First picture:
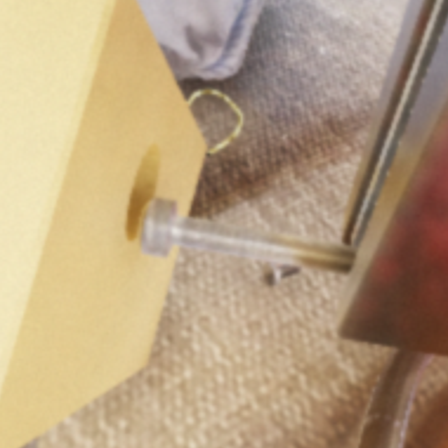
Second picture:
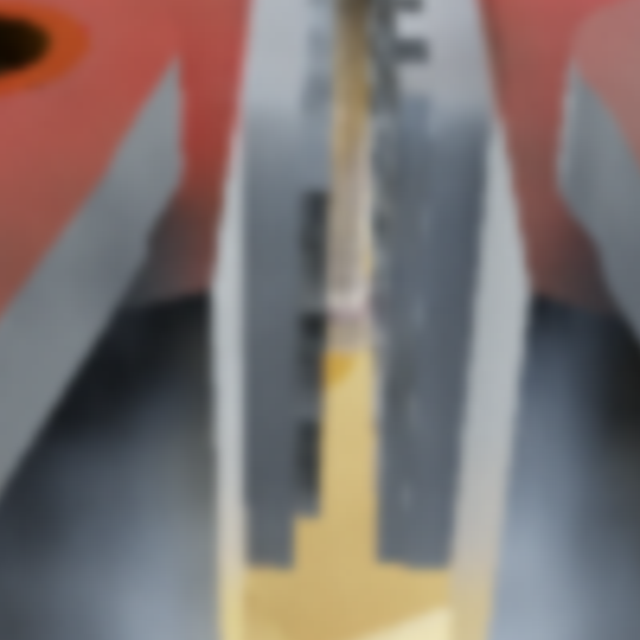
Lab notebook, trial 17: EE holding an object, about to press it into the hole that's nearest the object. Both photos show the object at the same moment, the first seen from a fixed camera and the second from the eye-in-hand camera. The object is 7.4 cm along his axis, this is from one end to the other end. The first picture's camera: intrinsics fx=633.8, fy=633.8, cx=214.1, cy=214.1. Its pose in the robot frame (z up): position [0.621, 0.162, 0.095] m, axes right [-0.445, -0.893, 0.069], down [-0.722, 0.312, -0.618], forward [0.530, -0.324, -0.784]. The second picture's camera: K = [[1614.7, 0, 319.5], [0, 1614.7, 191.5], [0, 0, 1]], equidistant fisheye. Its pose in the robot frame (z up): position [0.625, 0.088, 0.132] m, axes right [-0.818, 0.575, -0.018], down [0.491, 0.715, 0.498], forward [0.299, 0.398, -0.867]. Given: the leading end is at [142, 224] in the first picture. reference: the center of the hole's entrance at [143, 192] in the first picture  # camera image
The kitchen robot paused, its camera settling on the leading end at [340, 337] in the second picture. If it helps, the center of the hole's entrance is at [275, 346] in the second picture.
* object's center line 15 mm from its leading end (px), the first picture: [263, 245]
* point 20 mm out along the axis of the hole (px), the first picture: [297, 233]
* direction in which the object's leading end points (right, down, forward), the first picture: [-0.98, -0.17, 0.06]
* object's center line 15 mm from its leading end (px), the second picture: [346, 163]
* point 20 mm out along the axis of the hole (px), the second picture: [306, 113]
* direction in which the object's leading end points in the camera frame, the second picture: [-0.02, 0.86, 0.50]
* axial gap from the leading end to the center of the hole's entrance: 1 mm
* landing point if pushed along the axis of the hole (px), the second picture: [337, 353]
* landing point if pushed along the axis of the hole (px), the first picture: [130, 221]
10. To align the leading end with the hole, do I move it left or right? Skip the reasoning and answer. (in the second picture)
left
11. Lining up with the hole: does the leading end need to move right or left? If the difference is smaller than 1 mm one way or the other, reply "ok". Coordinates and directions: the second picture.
left
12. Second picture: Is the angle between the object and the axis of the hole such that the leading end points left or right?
right
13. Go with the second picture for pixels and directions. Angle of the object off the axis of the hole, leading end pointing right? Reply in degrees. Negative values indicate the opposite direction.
6
